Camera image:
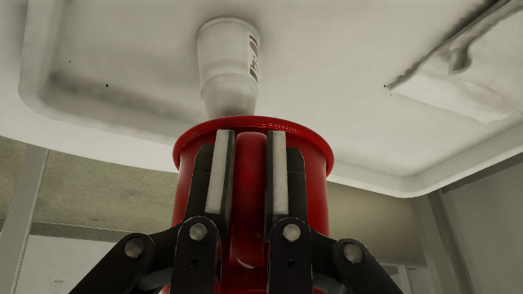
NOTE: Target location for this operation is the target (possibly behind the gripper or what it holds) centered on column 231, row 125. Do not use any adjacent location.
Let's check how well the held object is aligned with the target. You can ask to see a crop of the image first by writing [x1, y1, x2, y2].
[140, 10, 410, 280]
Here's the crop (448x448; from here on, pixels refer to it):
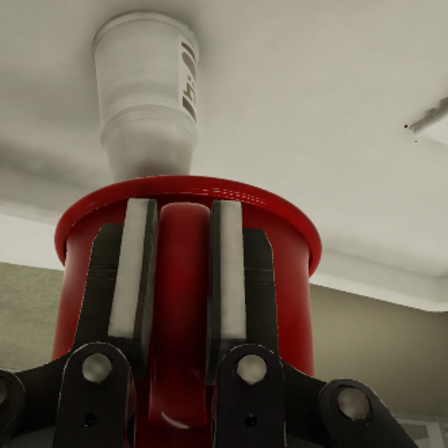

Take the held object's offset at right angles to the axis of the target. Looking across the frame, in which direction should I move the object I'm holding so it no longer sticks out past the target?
To the left.

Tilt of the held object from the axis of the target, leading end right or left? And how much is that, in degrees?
Right, 5°

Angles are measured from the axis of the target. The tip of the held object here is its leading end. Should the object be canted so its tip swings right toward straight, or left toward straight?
Left

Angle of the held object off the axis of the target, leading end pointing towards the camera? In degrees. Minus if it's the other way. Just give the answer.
-1

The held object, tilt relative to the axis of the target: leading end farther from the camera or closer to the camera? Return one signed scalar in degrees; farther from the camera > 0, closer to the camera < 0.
+1

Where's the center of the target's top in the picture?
(151, 191)

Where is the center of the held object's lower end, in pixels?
(188, 247)

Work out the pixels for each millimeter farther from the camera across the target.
1.5

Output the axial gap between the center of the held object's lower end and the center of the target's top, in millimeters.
24.1 mm

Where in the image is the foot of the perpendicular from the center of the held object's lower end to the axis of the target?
(153, 249)

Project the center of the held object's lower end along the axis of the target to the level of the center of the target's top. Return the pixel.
(184, 189)

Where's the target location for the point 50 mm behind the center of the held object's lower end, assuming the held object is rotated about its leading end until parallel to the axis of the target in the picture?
(196, 388)

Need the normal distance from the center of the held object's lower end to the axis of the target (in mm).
12.3 mm
